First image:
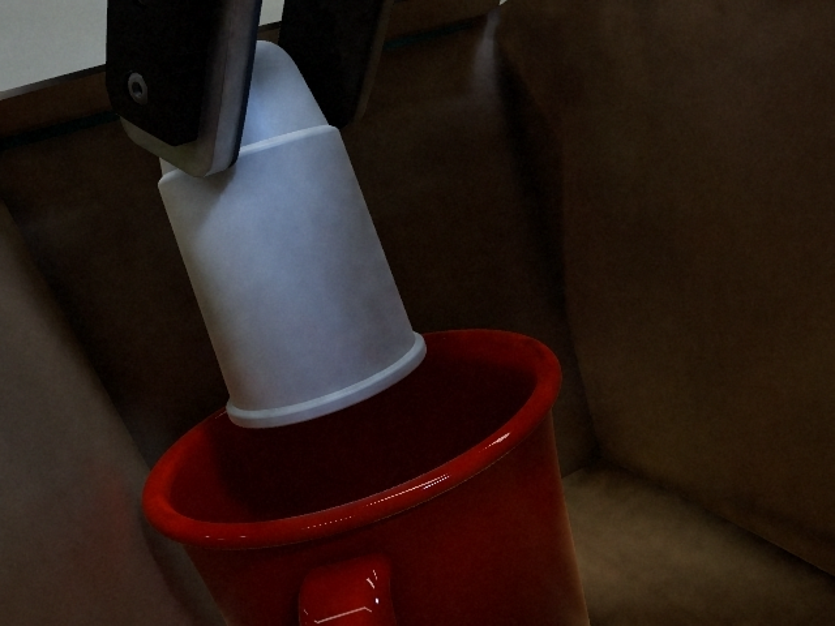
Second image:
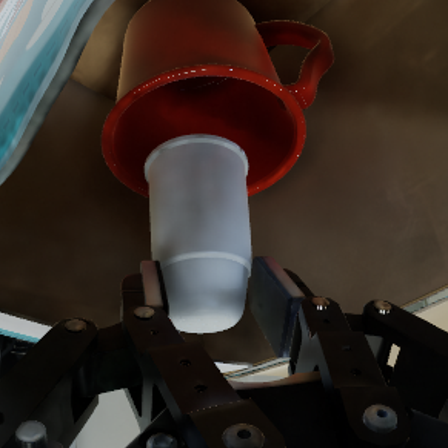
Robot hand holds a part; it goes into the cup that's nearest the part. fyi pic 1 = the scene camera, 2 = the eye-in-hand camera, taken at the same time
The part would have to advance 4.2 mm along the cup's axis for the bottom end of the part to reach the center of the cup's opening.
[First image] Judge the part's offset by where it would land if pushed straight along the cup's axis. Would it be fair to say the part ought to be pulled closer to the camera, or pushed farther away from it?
pulled

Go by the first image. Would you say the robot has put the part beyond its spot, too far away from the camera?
Yes

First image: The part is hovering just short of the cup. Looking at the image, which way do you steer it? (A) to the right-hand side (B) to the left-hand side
A

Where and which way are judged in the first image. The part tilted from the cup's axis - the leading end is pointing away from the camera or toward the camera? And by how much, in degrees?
toward, 1 degree
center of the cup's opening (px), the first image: (350, 407)
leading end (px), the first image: (330, 384)
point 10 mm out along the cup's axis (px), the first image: (336, 365)
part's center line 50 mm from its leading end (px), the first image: (253, 165)
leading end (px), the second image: (196, 166)
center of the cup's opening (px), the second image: (205, 149)
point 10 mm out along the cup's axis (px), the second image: (207, 167)
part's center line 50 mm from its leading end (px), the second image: (201, 270)
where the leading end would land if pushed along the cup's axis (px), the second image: (195, 158)
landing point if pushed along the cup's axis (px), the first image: (336, 401)
